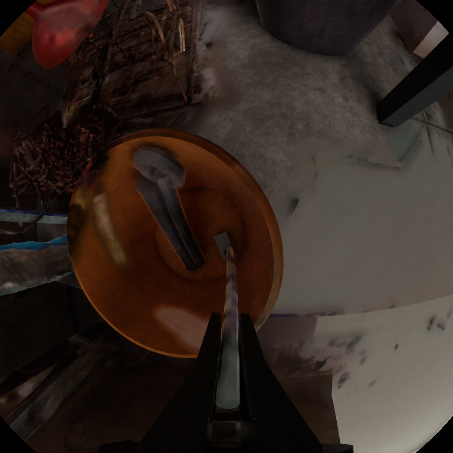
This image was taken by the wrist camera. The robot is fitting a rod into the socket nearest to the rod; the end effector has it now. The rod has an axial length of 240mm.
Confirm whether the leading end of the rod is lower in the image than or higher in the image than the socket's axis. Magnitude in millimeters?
higher, 5 mm
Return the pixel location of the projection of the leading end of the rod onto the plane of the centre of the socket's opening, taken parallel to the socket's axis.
[229, 249]
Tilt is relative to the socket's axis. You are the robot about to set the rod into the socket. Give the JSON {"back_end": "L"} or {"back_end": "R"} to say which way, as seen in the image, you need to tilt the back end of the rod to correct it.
{"back_end": "L"}
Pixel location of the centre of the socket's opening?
[227, 252]
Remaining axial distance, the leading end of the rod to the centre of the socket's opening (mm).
Hard to tell from nearly end-on: roughly 0 to 21 mm. A side view would settle it.
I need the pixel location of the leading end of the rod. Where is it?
[229, 249]
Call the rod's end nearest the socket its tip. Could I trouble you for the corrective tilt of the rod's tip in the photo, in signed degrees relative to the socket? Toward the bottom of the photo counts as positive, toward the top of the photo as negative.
+7.2°
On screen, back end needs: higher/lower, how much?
Higher, 7.2°
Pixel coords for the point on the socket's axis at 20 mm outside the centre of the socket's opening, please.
[225, 254]
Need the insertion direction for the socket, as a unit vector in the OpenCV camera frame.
[0.14, -0.05, 0.99]
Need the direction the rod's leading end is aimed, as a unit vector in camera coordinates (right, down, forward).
[0.02, -0.17, 0.98]
